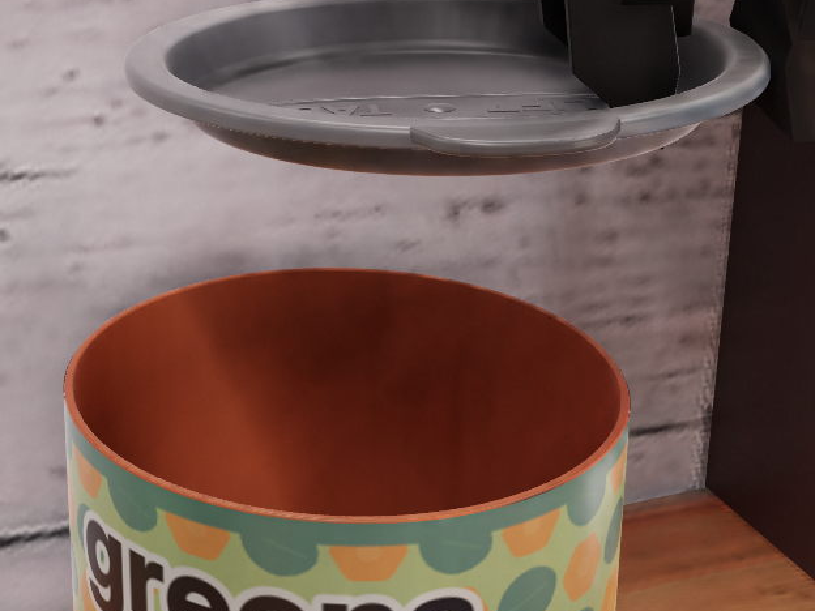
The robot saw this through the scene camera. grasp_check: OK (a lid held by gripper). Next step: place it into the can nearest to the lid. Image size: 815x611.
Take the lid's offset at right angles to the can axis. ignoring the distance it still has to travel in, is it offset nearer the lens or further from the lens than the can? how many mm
nearer the lens, 3.4 mm

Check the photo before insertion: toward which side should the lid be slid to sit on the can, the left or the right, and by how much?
The left, 9.4 mm

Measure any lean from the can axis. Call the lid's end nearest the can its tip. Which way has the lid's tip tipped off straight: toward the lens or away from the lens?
Toward the lens, by 5°.

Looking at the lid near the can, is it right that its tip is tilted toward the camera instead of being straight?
Yes
